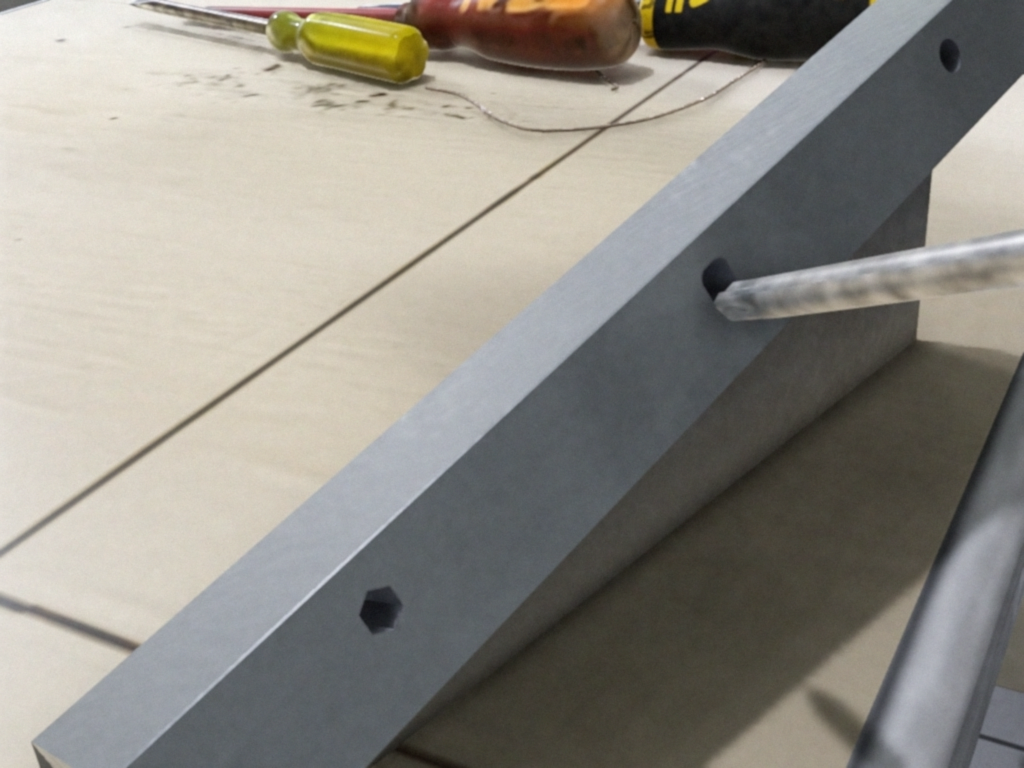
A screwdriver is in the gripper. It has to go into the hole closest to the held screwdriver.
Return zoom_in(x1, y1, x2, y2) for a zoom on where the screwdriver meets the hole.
zoom_in(590, 190, 830, 430)
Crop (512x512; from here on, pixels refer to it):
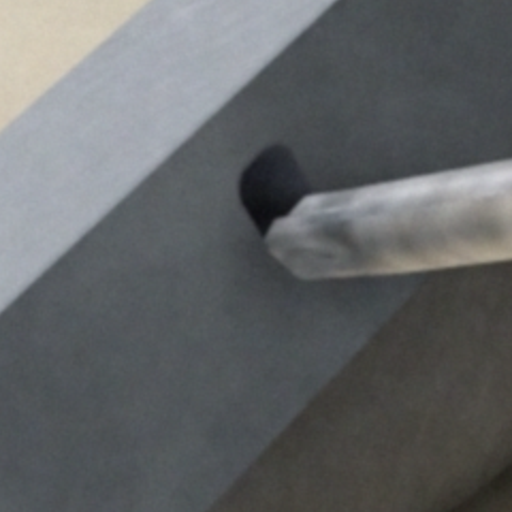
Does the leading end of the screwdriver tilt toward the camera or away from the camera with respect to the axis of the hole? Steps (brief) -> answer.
If it were straight, the screwdriver would be seen about 44° from end-on
It's seen about 29° from end-on
Its back end leans 44 - 29 = 15° toward the camera, so its leading end points away from the camera
Answer: Away
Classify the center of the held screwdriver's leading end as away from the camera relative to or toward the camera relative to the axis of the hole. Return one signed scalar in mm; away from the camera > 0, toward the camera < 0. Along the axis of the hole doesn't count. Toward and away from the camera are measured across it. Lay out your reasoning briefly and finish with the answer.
Leading end at (272, 242), hole at (276, 193)
Gap along the axis ≈ 2.7 mm
Pushed straight in, it lands at (244, 247)
Its miss has a component of 40.9 px toward the camera
Scale that way ≈ 10.61 px/mm
Offset = 40.9 / 10.61 = 3.9 mm
Answer: -3.9
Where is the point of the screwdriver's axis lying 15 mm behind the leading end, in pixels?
(390, 224)
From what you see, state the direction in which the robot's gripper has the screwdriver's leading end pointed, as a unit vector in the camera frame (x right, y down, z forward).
[-0.34, 0.02, 0.94]
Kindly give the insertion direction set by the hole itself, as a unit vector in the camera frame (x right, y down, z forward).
[-0.57, 0.07, 0.82]
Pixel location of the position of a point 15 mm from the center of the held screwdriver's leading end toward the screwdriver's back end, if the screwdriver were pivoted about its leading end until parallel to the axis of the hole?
(439, 214)
